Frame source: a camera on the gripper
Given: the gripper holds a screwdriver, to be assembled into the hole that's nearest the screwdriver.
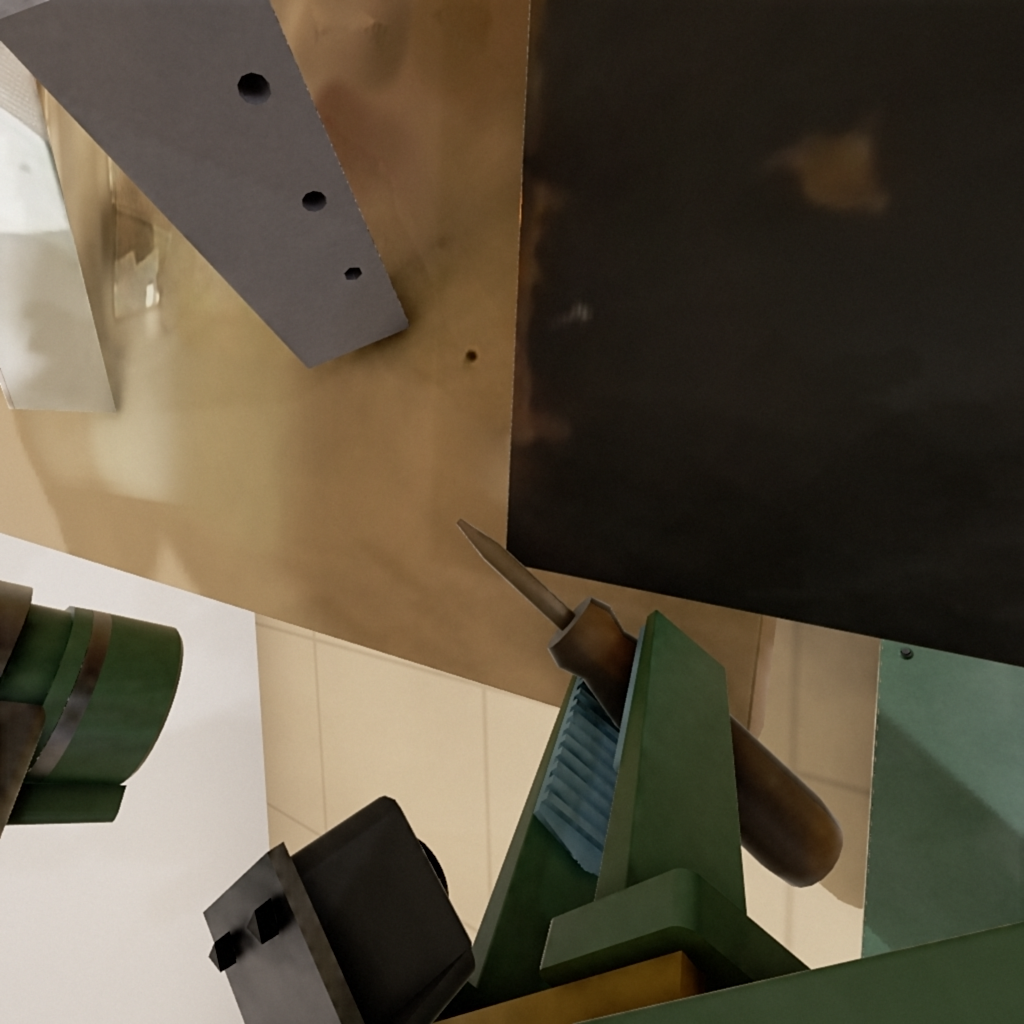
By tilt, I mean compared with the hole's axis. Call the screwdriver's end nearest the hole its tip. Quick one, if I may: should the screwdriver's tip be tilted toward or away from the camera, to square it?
Away

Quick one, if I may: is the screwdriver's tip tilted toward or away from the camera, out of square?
Toward

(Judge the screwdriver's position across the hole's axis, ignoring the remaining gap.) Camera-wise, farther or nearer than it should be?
Farther

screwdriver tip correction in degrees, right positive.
24

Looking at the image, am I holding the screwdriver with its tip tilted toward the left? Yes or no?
Yes

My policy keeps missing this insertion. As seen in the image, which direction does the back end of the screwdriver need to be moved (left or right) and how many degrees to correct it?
Left, 24 degrees

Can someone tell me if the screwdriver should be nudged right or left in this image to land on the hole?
It should be nudged left.

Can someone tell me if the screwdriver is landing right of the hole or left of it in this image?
It's landing right of it.

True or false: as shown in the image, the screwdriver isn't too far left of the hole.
True
